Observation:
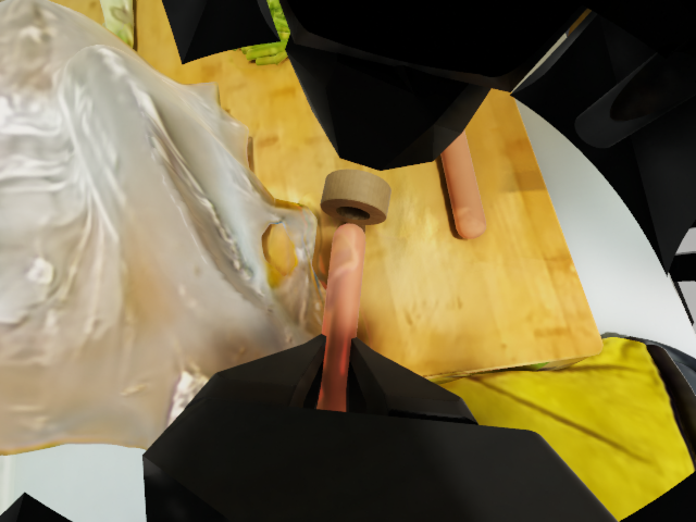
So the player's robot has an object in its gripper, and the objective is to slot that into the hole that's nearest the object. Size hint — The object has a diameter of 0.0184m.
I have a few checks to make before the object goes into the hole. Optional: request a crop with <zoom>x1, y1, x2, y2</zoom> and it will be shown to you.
<zoom>250, 130, 450, 330</zoom>
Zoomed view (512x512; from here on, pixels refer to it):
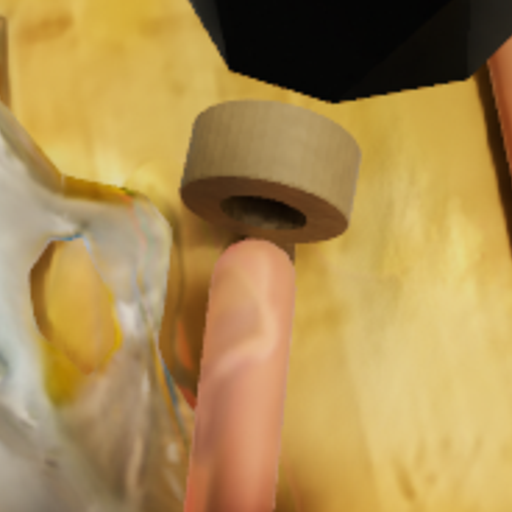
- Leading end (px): [258, 239]
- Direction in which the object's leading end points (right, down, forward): [0.11, -0.99, 0.10]
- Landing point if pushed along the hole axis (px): [264, 209]

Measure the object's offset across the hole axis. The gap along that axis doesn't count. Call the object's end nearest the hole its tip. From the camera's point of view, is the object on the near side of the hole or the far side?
The near side.

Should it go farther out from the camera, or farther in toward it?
Farther out from the camera, 2.9 mm.
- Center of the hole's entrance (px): [263, 214]
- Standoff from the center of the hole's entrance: 6.9 mm
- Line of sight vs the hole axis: 71°
